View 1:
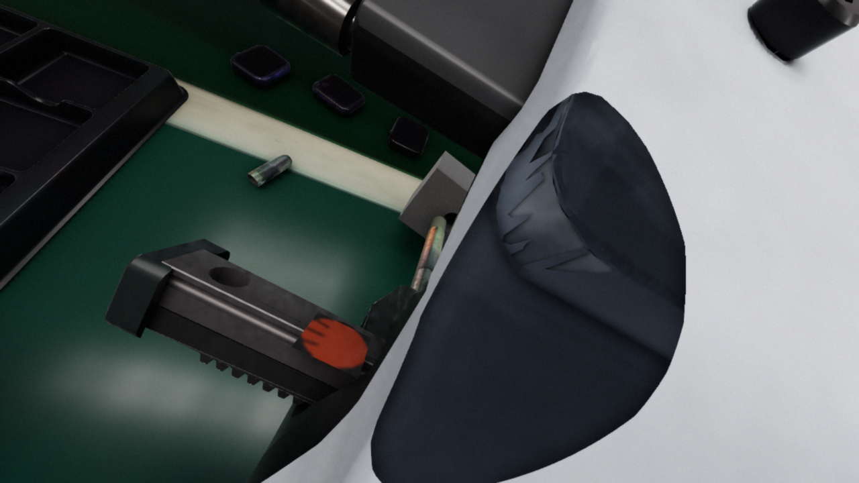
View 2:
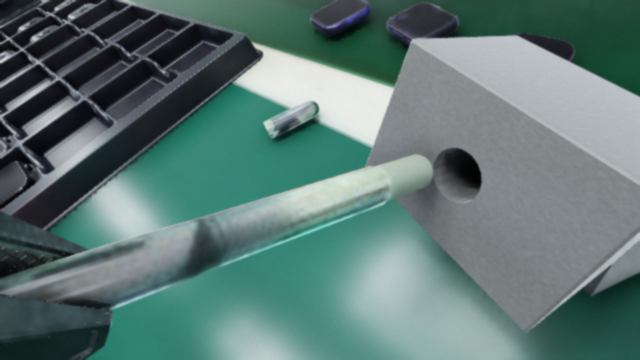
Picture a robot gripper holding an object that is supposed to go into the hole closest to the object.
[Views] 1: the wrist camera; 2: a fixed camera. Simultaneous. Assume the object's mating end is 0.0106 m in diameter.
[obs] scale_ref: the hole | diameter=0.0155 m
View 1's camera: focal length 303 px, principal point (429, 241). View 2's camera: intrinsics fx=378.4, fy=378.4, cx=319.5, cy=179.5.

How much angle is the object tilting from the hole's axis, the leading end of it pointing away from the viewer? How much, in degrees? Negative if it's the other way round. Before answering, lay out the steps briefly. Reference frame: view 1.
If it were straight, the object would be seen about 25° from end-on
It's seen about 26° from end-on
Its tail end leans 26 - 25 = 1° away from the viewer, so its leading end points toward the viewer
=> -1
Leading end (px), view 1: (439, 221)
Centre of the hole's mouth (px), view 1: (452, 223)
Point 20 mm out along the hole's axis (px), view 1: (449, 235)
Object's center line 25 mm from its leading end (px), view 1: (434, 239)
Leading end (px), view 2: (421, 169)
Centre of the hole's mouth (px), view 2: (455, 175)
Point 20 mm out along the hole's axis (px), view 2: (404, 193)
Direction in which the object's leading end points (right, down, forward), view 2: [0.82, -0.25, 0.52]
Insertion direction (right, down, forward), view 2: [0.82, -0.22, 0.53]
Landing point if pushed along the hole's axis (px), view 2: (430, 167)
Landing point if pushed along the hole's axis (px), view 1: (440, 219)
